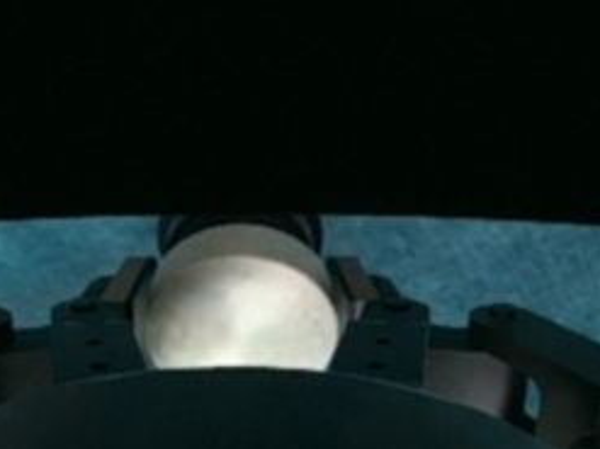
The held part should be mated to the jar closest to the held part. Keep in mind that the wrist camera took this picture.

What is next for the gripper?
Move the held part 0.0020 m nearer to the camera. Then push it straight on.
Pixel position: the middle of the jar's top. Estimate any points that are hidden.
[239, 270]
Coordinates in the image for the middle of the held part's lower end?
[241, 301]
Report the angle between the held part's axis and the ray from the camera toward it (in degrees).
37 degrees
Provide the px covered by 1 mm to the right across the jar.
4.4
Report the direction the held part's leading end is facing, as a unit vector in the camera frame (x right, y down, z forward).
[-0.02, -0.44, 0.90]
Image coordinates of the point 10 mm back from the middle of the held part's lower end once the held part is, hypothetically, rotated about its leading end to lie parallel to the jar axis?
[240, 329]
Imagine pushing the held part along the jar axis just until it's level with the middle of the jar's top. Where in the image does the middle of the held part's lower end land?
[241, 278]
